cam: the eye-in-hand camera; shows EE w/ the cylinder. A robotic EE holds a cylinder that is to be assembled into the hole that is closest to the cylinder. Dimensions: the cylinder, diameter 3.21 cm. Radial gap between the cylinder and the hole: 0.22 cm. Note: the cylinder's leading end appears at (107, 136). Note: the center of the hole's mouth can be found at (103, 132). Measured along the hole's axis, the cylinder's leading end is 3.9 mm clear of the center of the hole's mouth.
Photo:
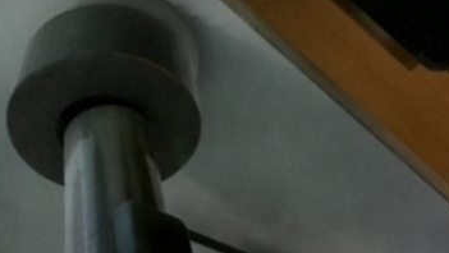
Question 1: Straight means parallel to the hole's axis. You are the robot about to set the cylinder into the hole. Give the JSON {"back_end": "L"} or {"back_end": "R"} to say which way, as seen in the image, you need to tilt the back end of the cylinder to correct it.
{"back_end": "L"}
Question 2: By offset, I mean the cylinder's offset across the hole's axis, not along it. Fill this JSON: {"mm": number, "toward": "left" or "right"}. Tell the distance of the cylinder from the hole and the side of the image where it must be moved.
{"mm": 1.6, "toward": "left"}
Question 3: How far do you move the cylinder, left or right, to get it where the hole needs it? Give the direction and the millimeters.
1.6 mm left
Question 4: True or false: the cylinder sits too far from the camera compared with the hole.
False
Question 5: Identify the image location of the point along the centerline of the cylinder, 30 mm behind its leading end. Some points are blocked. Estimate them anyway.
(114, 200)
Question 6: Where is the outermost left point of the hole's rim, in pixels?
(55, 129)
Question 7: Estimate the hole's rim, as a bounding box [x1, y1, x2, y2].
[55, 95, 151, 165]
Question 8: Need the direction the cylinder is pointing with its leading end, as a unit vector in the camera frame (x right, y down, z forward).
[-0.12, -0.66, 0.74]
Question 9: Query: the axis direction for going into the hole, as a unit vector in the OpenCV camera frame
[0.00, -0.65, 0.76]
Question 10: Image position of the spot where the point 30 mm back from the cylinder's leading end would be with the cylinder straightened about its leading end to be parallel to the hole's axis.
(103, 200)
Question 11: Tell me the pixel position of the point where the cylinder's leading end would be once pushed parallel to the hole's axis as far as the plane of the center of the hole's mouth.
(108, 129)
